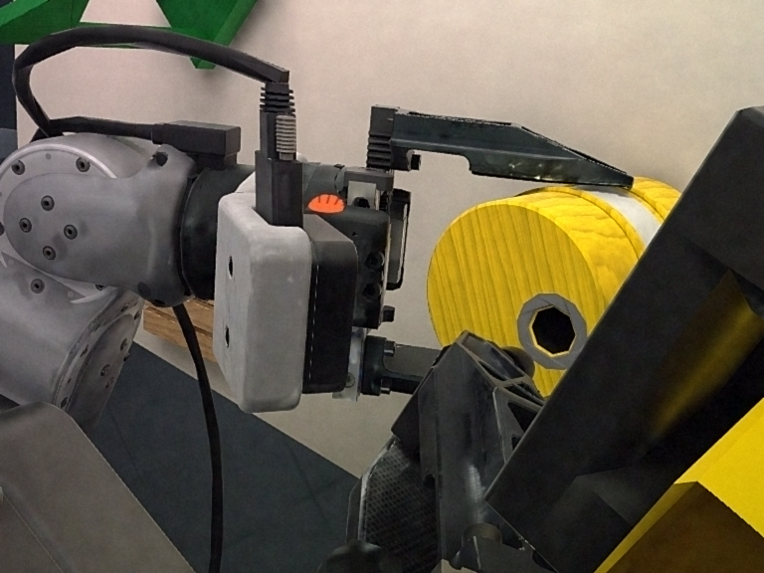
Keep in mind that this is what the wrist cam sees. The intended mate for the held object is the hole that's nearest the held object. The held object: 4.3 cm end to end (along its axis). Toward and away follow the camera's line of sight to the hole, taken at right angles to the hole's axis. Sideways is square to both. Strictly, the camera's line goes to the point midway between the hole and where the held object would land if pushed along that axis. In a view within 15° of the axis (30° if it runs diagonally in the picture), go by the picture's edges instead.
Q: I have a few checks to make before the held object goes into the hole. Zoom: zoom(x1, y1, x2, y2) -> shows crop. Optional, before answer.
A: zoom(450, 240, 640, 430)
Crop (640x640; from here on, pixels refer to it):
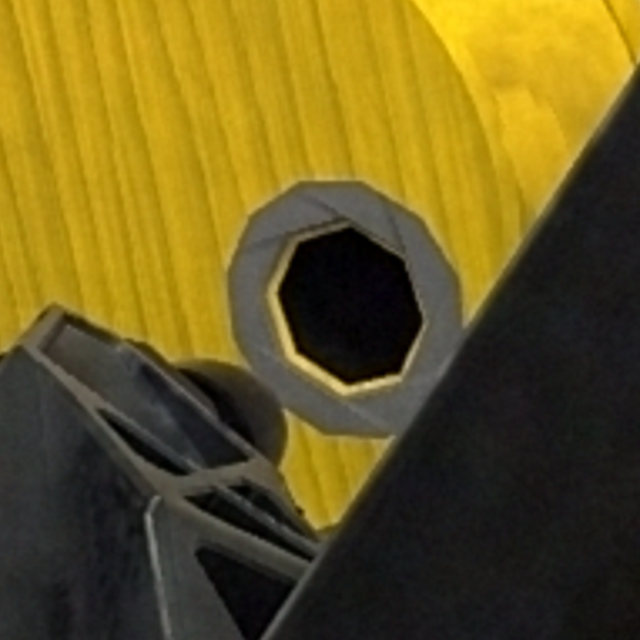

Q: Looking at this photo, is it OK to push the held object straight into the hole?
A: Not yet. Tilt the held object's rear end 4 degrees away from the camera, pivoting on its leading end. Move the held object 4 mm up in the image and 6 mm away from the camera. Then push it straight in.

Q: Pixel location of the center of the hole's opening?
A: (343, 309)

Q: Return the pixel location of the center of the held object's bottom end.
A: (231, 425)

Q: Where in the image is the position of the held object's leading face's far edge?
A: (177, 450)

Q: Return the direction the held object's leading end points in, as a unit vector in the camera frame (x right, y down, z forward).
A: [0.60, -0.15, 0.78]

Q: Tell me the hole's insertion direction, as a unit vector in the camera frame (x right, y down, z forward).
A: [0.65, -0.18, 0.74]

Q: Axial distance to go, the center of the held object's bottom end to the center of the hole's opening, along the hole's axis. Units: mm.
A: 30 mm

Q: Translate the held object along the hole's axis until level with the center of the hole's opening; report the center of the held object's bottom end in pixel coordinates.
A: (421, 332)

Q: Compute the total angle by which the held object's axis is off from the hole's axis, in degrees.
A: 4
